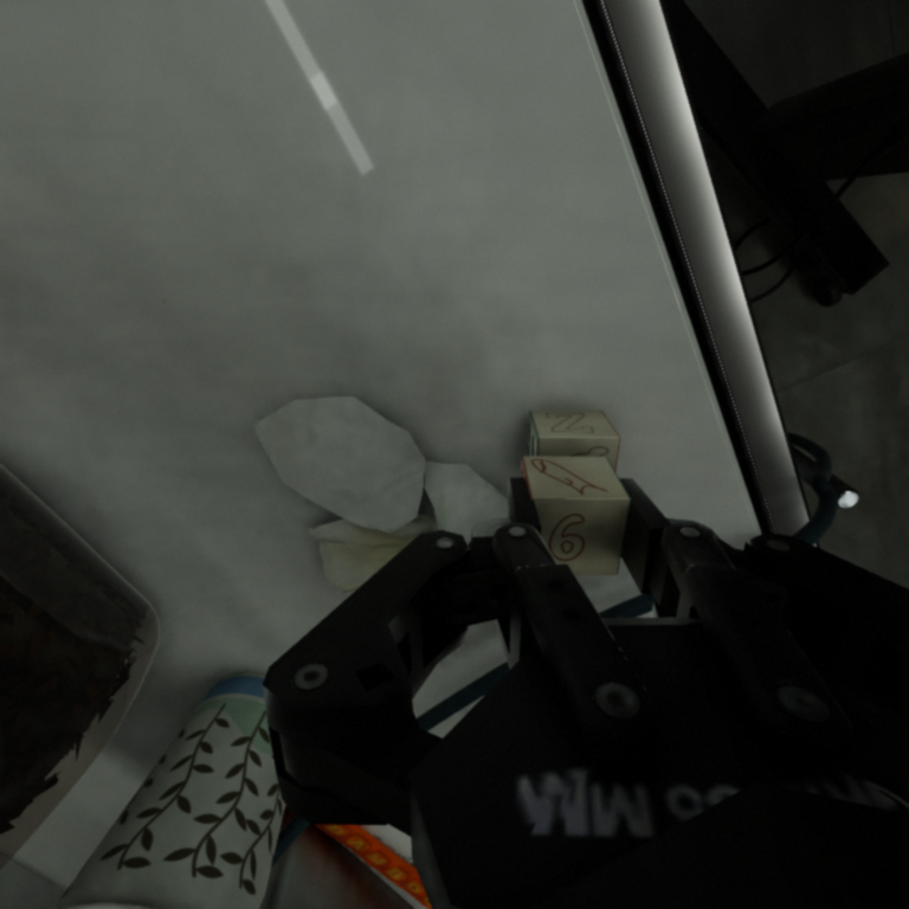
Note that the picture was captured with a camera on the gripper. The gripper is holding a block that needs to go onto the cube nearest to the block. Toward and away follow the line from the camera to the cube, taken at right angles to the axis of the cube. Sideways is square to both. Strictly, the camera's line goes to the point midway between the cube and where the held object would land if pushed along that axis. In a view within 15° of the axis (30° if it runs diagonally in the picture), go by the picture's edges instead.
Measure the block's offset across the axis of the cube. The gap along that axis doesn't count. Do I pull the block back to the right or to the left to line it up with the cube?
right

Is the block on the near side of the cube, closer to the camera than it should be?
No

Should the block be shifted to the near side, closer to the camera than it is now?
Yes

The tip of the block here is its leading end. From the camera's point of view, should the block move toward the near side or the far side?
Toward the near side.
